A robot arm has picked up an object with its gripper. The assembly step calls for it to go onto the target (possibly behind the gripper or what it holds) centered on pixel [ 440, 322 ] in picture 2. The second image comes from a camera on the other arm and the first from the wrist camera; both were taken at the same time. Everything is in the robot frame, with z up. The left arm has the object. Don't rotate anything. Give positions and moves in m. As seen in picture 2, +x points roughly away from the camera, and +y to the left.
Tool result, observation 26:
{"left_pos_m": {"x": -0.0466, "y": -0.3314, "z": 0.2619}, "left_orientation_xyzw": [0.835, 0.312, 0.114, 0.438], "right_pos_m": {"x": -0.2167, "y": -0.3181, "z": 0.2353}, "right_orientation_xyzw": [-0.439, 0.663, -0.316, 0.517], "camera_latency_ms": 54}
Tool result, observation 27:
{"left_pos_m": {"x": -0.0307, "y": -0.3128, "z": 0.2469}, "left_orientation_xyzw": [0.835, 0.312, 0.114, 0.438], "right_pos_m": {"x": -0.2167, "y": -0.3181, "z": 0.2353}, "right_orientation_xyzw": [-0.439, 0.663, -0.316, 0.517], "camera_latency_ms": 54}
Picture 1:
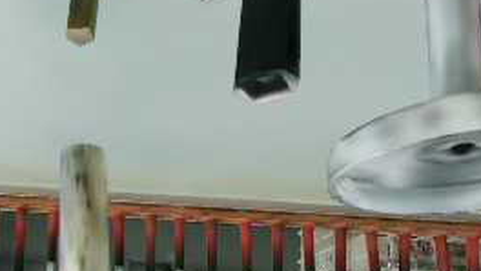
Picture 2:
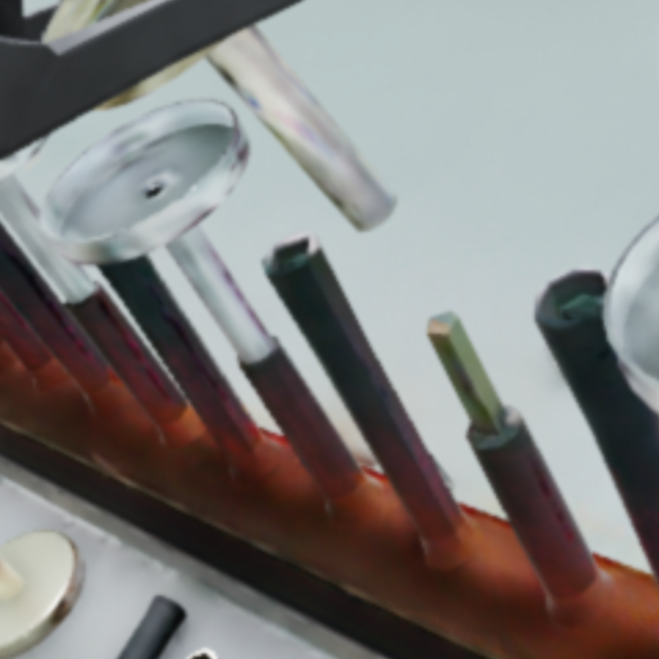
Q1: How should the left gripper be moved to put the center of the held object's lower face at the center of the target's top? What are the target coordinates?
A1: {"x": -0.0335, "y": -0.3149, "z": 0.2119}
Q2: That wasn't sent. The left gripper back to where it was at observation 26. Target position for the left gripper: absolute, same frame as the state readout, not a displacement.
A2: {"x": -0.0466, "y": -0.3314, "z": 0.2619}
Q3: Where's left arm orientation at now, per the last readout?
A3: [0.835, 0.312, 0.114, 0.438]
